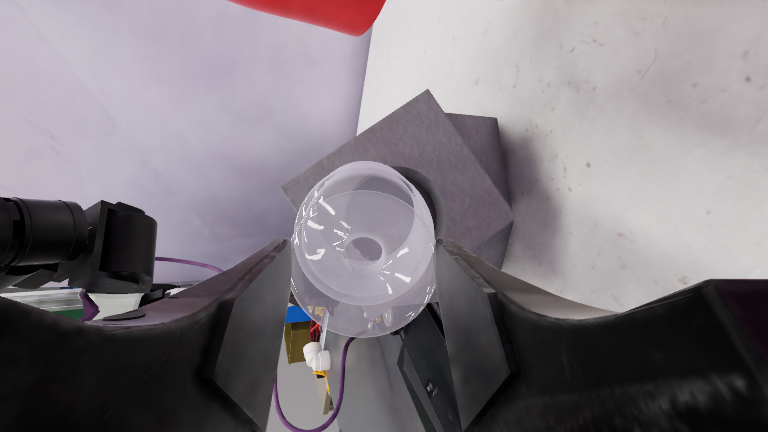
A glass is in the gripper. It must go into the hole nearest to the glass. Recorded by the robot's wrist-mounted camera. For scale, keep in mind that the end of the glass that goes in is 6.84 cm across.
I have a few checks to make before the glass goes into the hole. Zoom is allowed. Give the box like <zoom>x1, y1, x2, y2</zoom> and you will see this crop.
<zoom>210, 70, 510, 370</zoom>
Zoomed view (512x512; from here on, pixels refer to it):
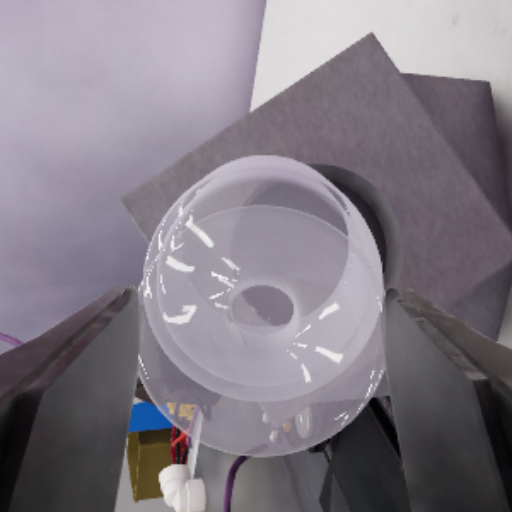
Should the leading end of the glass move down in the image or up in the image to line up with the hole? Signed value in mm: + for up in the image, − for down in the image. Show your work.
Leading end at (265, 245), hole at (317, 250)
Gap along the axis ≈ 27.0 mm
Pushed straight in, it lands at (263, 248)
Its miss has a component of 1.7 px up in the image
Scale that way ≈ 2.37 px/mm
Offset = 1.7 / 2.37 = 0.7 mm
Answer: -0.7
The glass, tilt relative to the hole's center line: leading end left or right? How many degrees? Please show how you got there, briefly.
Leading end at (265, 245)
50 mm back along its center line: (264, 274)
If it were straight, that would be at (269, 237)
The difference has a component of 5.3 px left
At about 3.26 px/mm, that's 5.3 / 3.26 = 1.6 mm
Its tail end leans asin(1.6 / 50) = 2° that way, so its leading end points right
Answer: right, 2°
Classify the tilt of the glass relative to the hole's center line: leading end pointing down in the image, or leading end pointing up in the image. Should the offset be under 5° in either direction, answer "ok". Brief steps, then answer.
Leading end at (265, 245)
50 mm back along its center line: (264, 274)
If it were straight, that would be at (269, 237)
The difference has a component of 36.7 px down in the image
At about 3.26 px/mm, that's 36.7 / 3.26 = 11.3 mm
Its tail end leans asin(11.3 / 50) = 13° that way, so its leading end points up in the image
Answer: up
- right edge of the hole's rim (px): (403, 251)
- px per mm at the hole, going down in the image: 2.4
